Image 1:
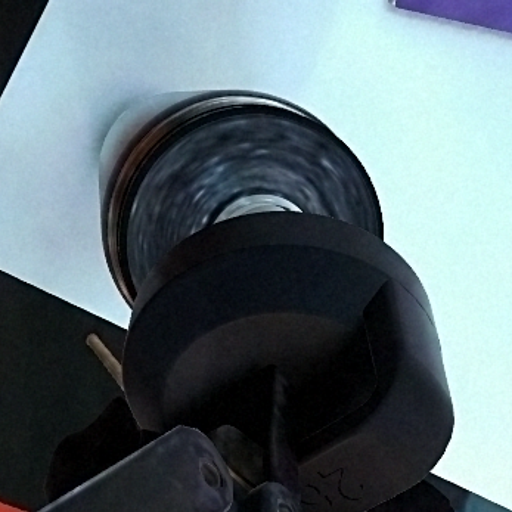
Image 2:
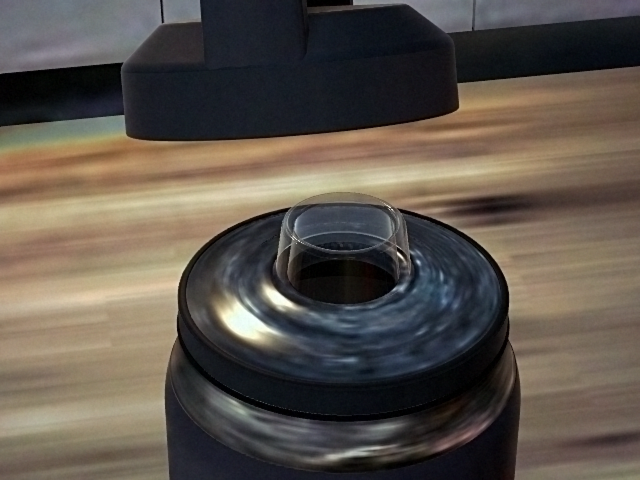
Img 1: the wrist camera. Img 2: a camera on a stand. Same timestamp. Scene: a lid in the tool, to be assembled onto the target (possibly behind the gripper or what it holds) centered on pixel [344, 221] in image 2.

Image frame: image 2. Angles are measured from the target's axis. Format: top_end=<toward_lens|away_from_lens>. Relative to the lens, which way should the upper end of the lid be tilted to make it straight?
top_end=toward_lens
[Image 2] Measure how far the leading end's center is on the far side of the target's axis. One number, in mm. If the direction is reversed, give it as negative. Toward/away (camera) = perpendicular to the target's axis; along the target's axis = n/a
14.0
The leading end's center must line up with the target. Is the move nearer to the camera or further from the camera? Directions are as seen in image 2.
Nearer
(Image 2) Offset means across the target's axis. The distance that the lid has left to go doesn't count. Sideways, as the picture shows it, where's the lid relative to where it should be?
Too far left
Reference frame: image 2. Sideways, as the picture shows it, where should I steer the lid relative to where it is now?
Further right
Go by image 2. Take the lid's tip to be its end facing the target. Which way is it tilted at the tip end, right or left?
right
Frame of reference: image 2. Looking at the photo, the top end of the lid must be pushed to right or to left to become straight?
right
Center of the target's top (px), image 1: (270, 259)
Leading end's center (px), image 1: (284, 345)
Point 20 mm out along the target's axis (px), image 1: (288, 275)
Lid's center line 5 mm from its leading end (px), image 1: (284, 357)
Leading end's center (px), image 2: (292, 120)
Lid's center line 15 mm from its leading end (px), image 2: (287, 54)
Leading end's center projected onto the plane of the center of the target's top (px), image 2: (293, 189)
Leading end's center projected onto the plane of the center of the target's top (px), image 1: (269, 325)
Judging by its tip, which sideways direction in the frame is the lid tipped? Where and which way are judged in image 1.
Right
